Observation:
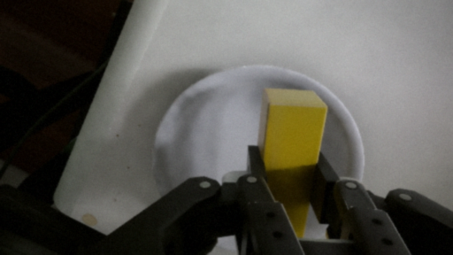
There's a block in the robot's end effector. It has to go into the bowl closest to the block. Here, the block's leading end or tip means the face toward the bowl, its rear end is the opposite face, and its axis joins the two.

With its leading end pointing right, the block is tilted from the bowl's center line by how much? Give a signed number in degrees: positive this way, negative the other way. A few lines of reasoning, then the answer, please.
Leading end at (279, 158)
20 mm back along its center line: (285, 176)
If it were straight, that would be at (281, 176)
The difference has a component of 3.1 px right
At about 1.99 px/mm, that's 3.1 / 1.99 = 1.6 mm
Its rear end leans asin(1.6 / 20) = 5° that way, so its leading end points left
=> -5
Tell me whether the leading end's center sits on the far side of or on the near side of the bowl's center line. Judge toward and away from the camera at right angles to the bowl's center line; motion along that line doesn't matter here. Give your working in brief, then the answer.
Leading end at (279, 158), bowl at (255, 170)
Gap along the axis ≈ 19.9 mm
Pushed straight in, it lands at (276, 144)
Its miss has a component of 25.1 px to the near side
Scale that way ≈ 1.41 px/mm
Offset = 25.1 / 1.41 = 17.8 mm
=> Near side
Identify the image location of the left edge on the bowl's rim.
(160, 176)
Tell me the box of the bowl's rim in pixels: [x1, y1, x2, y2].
[160, 73, 356, 249]
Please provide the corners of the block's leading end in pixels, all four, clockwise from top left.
(262, 87), (313, 90), (292, 218), (249, 216)
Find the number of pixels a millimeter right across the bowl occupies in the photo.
1.5
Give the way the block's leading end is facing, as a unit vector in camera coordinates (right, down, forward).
[0.01, -0.37, 0.93]
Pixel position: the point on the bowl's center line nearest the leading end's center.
(255, 187)
